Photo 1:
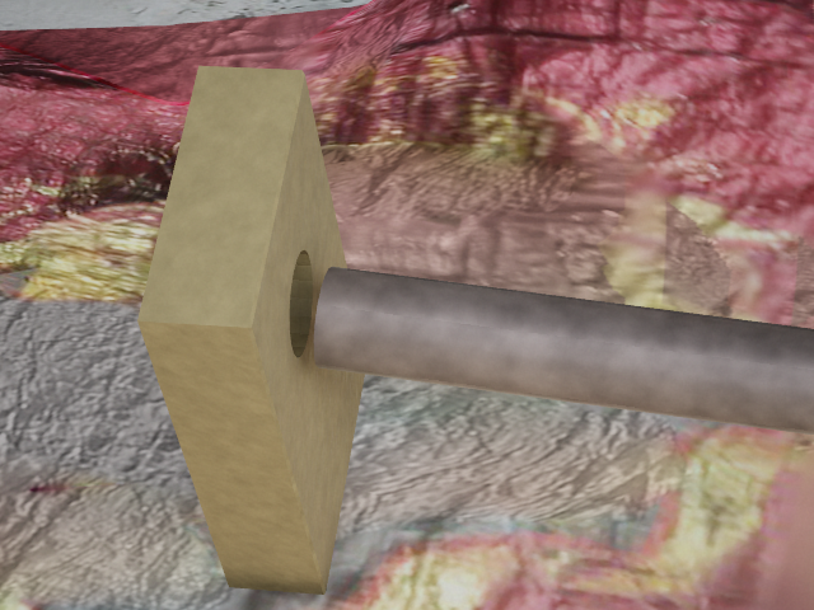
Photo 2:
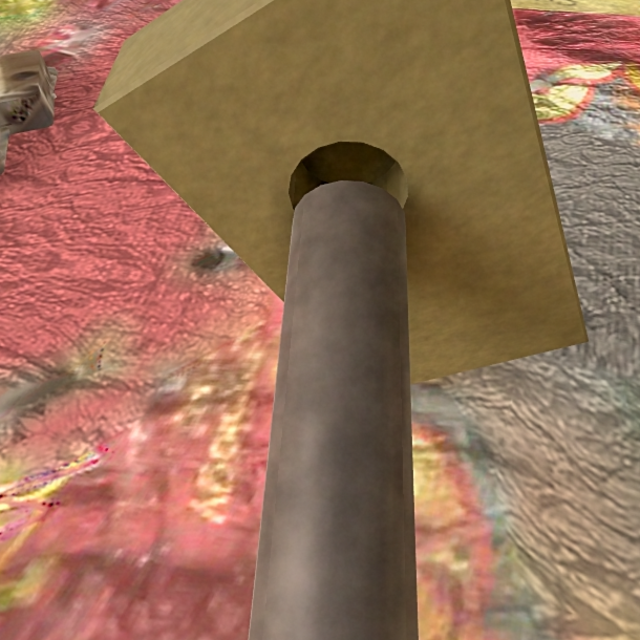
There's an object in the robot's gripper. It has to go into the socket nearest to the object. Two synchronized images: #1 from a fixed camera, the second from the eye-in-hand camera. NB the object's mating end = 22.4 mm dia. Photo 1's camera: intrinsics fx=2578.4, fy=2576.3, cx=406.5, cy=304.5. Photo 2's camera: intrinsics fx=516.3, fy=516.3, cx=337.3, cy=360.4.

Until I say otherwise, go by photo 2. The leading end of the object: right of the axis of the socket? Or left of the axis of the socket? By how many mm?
0.2 mm right

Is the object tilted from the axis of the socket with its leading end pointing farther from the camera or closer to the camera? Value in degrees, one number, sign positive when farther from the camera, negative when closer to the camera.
-4

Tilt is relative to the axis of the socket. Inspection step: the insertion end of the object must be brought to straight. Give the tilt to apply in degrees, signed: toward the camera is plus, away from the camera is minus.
-4°

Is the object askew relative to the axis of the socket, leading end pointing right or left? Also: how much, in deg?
1° right

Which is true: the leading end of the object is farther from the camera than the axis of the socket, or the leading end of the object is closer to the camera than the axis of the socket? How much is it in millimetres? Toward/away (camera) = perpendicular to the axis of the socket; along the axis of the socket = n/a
3.1 mm farther

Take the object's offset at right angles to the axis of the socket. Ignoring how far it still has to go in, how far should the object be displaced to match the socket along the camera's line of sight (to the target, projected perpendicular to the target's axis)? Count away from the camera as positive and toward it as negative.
-3.1 mm
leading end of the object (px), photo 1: (325, 317)
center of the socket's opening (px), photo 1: (301, 303)
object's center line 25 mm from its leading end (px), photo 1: (437, 332)
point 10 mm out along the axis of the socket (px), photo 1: (346, 306)
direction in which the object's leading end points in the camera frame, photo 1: [-0.98, -0.13, 0.16]
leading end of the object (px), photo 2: (349, 224)
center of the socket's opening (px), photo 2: (348, 194)
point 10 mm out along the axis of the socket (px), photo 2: (347, 230)
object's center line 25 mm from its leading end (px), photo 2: (345, 332)
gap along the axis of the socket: 5.2 mm
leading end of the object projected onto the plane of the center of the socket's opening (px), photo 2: (349, 206)
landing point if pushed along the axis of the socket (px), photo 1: (302, 315)

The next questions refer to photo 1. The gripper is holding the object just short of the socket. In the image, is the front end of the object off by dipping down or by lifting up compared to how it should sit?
up
